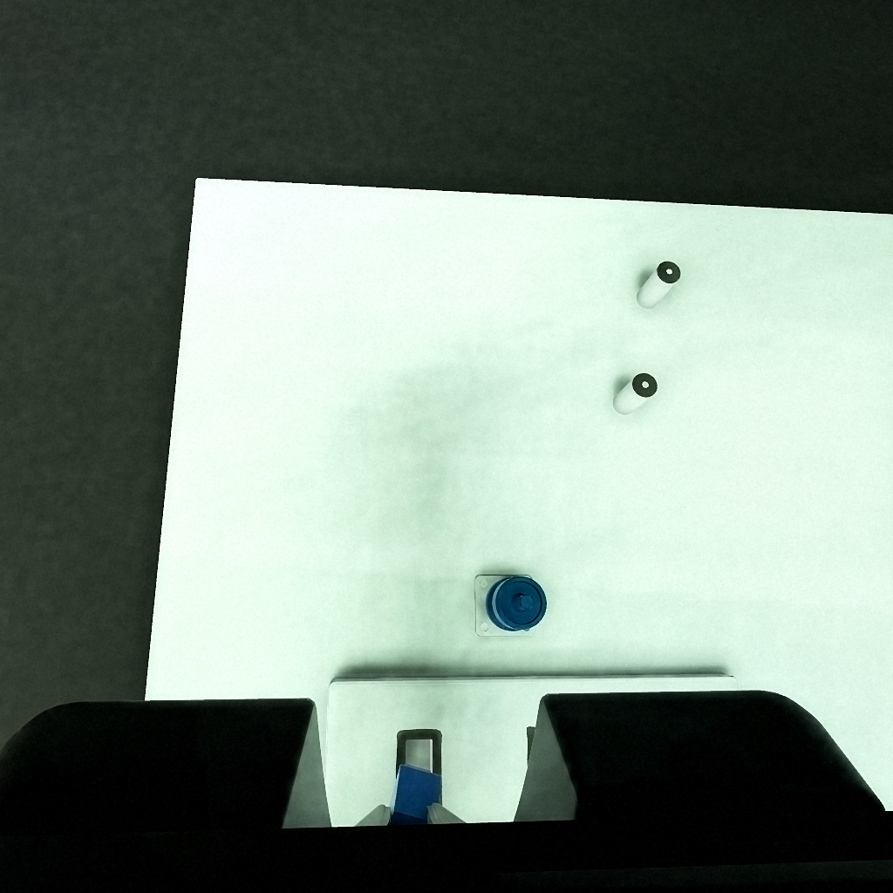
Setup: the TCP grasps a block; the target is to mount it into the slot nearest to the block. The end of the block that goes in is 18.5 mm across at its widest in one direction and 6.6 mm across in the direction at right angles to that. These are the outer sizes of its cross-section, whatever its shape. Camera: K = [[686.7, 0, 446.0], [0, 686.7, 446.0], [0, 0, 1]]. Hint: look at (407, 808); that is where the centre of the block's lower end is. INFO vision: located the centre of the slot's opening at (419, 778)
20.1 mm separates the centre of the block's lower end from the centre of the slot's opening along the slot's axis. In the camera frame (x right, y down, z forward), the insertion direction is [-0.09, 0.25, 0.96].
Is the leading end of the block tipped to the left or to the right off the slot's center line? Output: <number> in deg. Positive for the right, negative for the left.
1.3
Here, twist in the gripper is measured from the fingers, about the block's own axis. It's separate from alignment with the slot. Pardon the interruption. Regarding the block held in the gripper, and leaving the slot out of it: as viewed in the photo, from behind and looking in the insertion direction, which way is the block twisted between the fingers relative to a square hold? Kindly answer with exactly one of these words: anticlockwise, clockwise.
clockwise
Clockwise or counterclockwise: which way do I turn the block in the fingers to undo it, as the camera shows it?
counterclockwise
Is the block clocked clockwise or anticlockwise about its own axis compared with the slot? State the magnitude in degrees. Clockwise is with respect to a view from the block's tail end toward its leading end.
15.4° clockwise
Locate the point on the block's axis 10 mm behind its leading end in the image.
(407, 820)
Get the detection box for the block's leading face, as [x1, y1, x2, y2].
[382, 763, 430, 854]
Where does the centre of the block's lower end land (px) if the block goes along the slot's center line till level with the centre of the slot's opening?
(404, 788)
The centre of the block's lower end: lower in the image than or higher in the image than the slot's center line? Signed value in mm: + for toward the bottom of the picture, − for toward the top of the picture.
2.3
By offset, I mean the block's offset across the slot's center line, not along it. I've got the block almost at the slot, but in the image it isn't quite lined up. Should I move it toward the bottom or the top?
top
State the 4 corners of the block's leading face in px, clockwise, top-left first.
(404, 763), (430, 770), (409, 854), (382, 846)
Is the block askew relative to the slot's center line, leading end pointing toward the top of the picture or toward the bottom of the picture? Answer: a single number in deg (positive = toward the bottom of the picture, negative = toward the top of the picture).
-0.4
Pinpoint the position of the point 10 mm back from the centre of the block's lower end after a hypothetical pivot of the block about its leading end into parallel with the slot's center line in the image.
(408, 819)
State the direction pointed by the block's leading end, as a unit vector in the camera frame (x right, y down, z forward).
[-0.07, 0.24, 0.97]
